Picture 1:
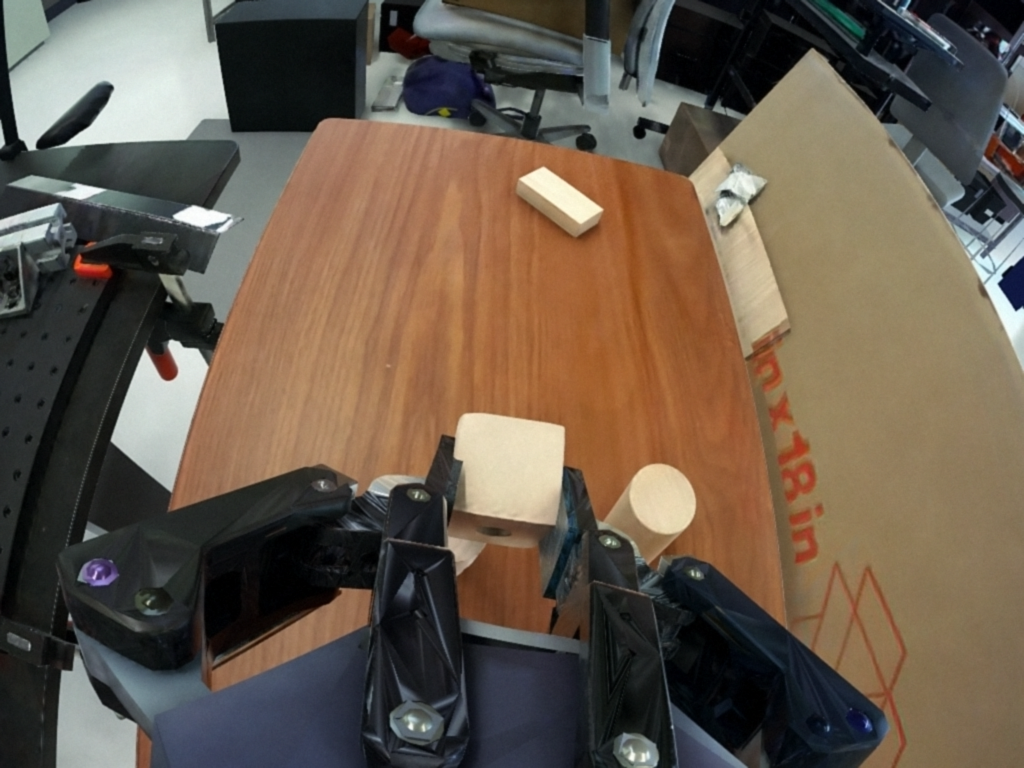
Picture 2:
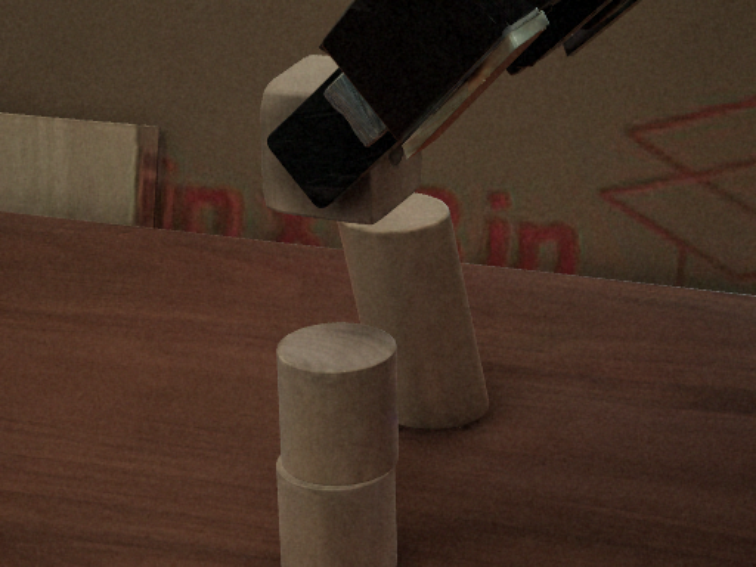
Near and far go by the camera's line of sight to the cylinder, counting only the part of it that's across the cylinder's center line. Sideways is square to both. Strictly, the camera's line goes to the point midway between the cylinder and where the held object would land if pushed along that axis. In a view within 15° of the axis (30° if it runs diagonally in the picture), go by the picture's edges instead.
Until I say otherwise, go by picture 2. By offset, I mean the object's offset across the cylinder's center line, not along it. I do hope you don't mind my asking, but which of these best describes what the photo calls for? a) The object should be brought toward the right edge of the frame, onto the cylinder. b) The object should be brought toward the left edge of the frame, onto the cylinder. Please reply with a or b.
b
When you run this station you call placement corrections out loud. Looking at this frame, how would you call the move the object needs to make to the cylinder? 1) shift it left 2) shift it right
1
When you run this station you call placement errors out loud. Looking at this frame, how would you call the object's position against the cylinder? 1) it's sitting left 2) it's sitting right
2
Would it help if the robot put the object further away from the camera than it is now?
No
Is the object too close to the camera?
No.
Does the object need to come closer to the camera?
Yes.
